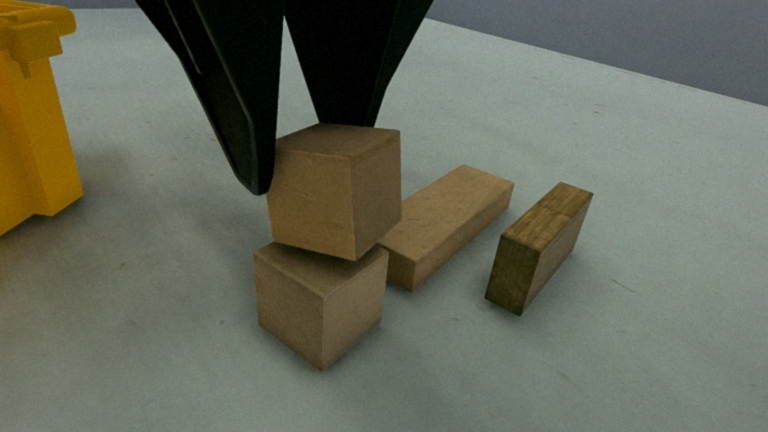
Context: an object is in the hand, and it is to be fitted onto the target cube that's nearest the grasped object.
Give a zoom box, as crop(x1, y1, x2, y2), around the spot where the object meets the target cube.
crop(160, 90, 480, 410)
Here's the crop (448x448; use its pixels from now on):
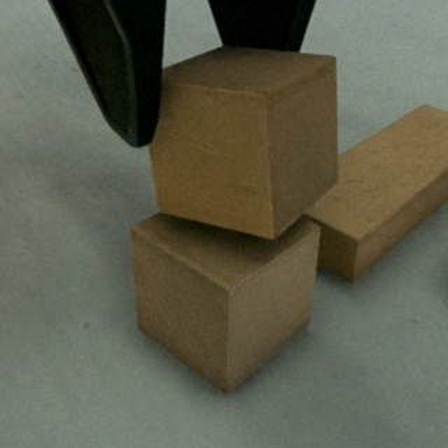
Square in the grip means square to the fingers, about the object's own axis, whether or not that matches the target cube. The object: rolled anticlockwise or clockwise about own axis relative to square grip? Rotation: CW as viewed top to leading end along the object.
anticlockwise
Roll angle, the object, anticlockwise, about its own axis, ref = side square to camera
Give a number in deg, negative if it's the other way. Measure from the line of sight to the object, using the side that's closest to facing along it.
-34
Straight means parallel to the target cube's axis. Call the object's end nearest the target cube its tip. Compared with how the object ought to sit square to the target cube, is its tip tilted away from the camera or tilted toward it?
Toward it
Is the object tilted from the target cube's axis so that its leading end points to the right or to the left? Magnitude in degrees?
6° right
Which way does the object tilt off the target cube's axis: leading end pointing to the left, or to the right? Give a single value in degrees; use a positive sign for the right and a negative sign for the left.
6
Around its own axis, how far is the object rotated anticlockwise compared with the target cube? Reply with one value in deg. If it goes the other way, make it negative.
10
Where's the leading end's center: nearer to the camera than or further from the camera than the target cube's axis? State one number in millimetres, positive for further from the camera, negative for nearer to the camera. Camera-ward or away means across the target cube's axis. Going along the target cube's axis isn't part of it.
6
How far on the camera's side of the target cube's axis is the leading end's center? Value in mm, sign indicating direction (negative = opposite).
-6
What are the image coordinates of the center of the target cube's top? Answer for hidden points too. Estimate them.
[227, 225]
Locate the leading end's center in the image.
[251, 197]
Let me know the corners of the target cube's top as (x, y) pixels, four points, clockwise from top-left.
[127, 226], [227, 174], [323, 225], [228, 291]
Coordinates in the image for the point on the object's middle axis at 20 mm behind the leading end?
[244, 112]
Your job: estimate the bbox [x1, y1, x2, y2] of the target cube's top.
[127, 174, 323, 291]
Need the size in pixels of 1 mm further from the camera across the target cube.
2.7
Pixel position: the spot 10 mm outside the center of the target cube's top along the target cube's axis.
[228, 186]
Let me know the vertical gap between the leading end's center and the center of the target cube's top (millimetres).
4
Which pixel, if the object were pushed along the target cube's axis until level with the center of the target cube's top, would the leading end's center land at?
[250, 211]
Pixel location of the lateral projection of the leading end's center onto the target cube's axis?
[228, 211]
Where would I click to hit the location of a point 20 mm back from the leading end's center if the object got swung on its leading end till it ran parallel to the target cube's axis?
[255, 117]
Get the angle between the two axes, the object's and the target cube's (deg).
10
